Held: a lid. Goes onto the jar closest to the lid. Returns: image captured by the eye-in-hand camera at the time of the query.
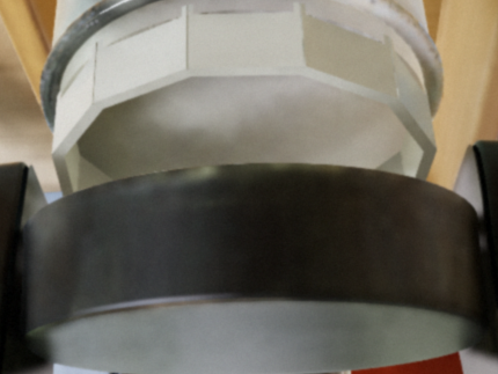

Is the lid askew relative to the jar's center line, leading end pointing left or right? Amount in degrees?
left, 1°

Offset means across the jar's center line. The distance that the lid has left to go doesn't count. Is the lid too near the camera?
No

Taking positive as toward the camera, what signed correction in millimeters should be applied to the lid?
+0.7 mm
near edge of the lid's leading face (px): (245, 161)
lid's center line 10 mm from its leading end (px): (251, 327)
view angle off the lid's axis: 75°
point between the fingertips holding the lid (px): (243, 169)

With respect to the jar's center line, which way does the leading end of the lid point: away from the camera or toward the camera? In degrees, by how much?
toward, 12°
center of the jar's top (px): (241, 179)
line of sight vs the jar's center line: 59°

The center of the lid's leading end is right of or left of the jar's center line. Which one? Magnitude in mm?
right, 0.4 mm
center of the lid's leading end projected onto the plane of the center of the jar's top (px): (244, 182)
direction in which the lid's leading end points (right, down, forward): [-0.02, -0.92, 0.38]
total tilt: 12°
